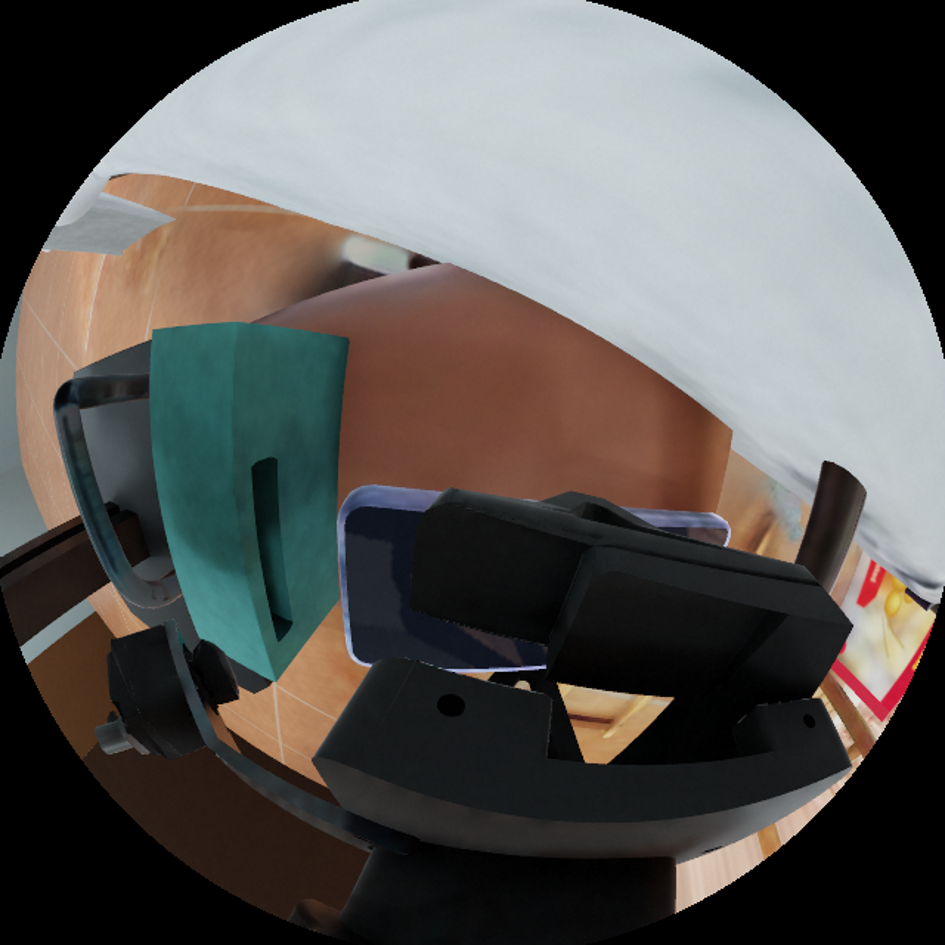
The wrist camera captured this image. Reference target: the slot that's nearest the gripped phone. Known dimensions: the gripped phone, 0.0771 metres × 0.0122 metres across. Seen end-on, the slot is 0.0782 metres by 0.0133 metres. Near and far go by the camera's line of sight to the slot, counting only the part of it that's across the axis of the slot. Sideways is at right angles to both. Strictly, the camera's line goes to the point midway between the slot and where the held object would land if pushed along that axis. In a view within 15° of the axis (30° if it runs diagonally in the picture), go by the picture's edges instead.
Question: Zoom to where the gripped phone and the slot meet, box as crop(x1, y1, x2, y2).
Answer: crop(90, 350, 470, 730)
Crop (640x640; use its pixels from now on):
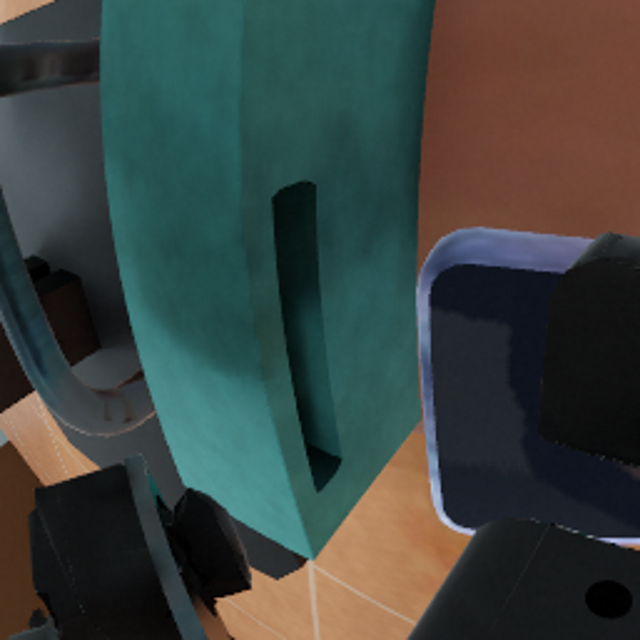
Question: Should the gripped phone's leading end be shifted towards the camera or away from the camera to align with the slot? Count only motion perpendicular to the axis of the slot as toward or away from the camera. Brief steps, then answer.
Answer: Leading end at (426, 401), slot at (308, 356)
Gap along the axis ≈ 29.2 mm
Pushed straight in, it lands at (314, 359)
Its miss has a component of 7.3 px away from the camera
Scale that way ≈ 2.43 px/mm
Offset = 7.3 / 2.43 = 3.0 mm
Answer: towards
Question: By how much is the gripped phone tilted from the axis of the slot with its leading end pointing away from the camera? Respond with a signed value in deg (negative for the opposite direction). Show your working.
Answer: If it were straight, the gripped phone would be seen about 69° from end-on
It's seen about 80° from end-on
Its tail end leans 80 - 69 = 11° away from the camera, so its leading end points towards the camera
Answer: -11
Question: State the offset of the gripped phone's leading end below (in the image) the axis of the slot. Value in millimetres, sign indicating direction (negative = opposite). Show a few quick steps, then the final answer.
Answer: Leading end at (426, 401), slot at (308, 356)
Gap along the axis ≈ 29.2 mm
Pushed straight in, it lands at (314, 359)
Its miss has a component of 1.1 px down in the image
Scale that way ≈ 4.42 px/mm
Offset = 1.1 / 4.42 = 0.2 mm
Answer: 0.2
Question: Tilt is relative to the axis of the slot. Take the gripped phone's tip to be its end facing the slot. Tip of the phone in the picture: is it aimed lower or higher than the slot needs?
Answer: lower
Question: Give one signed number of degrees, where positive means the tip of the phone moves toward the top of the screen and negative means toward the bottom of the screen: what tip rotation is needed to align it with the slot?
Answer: 11
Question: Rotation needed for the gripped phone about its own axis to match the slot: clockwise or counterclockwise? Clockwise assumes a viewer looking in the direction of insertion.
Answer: clockwise
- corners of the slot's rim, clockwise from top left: (271, 192), (315, 175), (343, 464), (317, 496)
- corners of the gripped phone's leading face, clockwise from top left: (427, 242), (439, 486), (433, 521), (413, 270)
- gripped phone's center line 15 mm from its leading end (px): (498, 409)
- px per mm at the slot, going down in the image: 4.5
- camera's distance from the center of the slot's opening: 13.1 cm
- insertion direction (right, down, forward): [-0.98, -0.20, 0.08]
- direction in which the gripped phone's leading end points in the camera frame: [-0.98, -0.10, -0.17]
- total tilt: 16 degrees
